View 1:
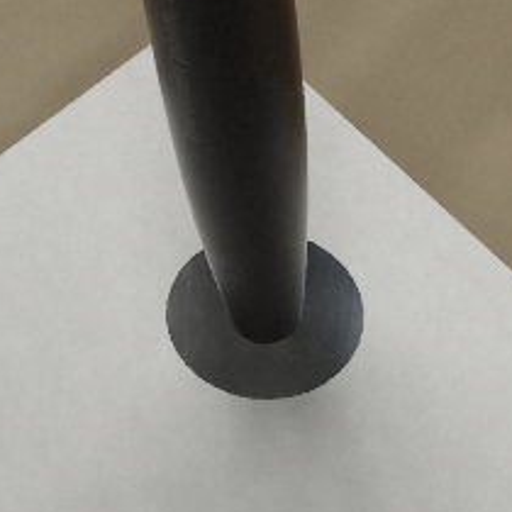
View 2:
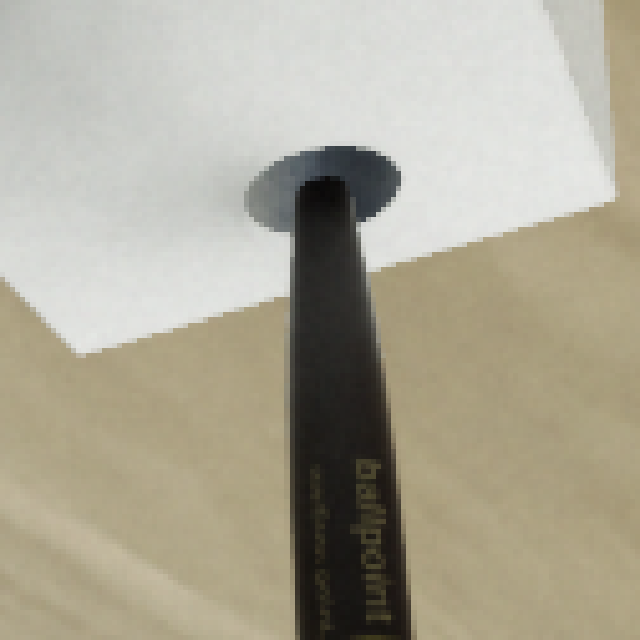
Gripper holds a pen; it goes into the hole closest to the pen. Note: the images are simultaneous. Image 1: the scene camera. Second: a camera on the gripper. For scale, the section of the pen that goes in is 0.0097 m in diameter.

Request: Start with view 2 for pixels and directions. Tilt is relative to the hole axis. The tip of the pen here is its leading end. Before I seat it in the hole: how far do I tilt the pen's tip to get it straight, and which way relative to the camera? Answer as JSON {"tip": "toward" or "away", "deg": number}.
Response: {"tip": "toward", "deg": 6}
